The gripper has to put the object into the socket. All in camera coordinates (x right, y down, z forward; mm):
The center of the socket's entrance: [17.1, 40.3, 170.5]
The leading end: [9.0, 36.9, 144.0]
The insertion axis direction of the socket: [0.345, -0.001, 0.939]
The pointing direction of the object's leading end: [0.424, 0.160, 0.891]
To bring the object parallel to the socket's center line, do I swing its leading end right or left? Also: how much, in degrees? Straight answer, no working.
5 degrees left
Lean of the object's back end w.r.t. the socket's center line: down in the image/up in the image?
Up
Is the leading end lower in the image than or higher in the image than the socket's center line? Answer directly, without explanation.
Higher
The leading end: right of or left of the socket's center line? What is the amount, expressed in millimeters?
1.5 mm right
